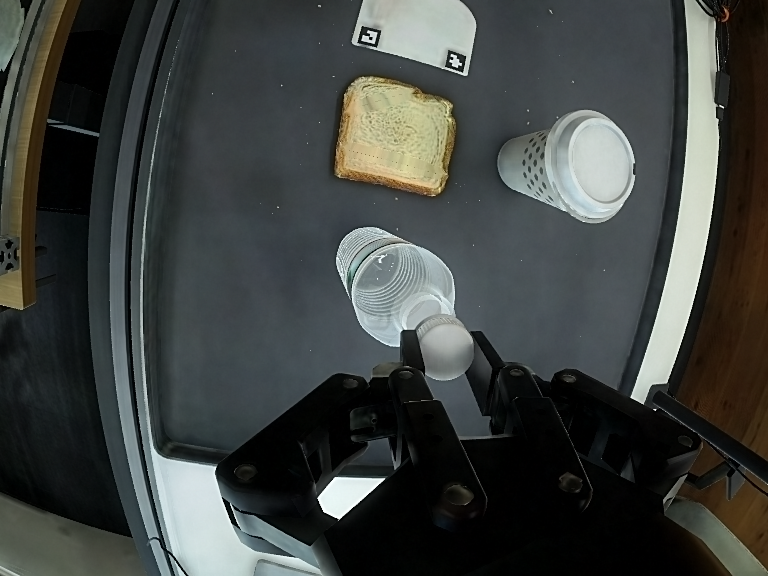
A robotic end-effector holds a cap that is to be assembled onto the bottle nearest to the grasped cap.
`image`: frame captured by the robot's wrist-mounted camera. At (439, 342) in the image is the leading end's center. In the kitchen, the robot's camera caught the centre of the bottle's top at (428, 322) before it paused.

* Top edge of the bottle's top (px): (429, 299)
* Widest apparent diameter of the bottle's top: 47 px
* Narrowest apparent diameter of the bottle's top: 42 px
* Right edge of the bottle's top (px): (451, 320)
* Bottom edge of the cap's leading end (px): (438, 370)
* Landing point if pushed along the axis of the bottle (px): (435, 337)

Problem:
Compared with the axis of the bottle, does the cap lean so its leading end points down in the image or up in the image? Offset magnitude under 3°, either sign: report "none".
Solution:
Down

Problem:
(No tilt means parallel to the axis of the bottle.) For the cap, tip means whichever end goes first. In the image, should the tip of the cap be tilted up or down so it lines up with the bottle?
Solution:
up

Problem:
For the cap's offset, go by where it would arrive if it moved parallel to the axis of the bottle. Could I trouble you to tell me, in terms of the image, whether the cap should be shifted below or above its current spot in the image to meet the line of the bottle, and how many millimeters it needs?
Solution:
Above, 8.0 mm

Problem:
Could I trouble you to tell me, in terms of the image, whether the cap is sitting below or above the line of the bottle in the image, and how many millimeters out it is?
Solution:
Below, 8.0 mm
